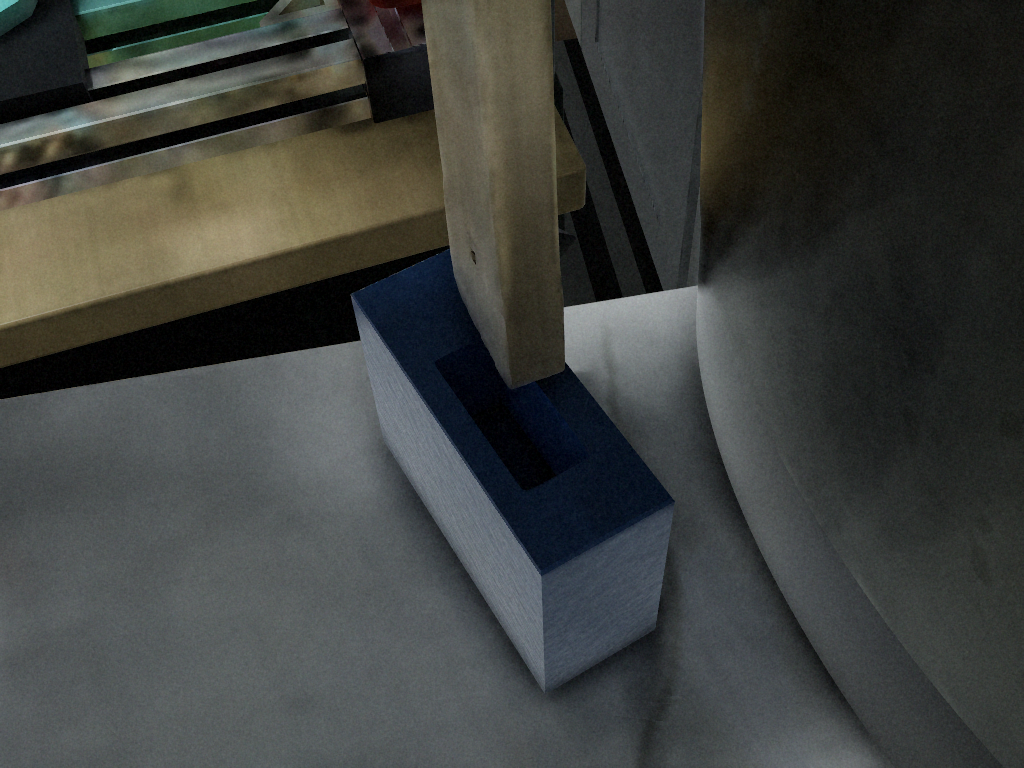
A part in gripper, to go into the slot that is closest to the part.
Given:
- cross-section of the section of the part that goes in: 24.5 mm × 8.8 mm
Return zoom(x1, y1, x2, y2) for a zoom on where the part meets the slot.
zoom(180, 0, 800, 620)
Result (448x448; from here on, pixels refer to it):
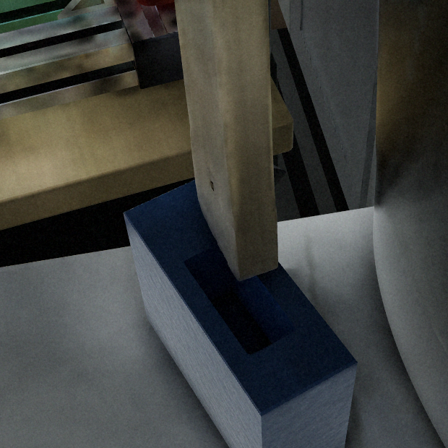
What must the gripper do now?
Roll the part 9° counterclockwise, as seen from its top. Shift the part 11 mm toward the camera. Then guide it straight in.
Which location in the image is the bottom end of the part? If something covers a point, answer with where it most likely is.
(237, 240)
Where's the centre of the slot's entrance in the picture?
(238, 294)
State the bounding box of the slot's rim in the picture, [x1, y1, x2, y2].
[182, 238, 297, 356]
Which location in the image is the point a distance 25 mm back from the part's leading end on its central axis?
(232, 156)
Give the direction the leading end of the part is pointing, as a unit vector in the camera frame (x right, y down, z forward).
[0.03, 0.59, 0.81]
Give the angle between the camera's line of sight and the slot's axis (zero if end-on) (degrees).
35
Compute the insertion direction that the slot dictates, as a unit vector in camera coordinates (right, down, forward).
[0.04, 0.58, 0.81]
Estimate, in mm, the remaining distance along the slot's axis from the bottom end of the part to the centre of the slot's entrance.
3 mm
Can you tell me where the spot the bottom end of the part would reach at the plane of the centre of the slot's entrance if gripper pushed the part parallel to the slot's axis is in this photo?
(237, 250)
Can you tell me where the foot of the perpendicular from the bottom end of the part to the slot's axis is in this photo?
(237, 285)
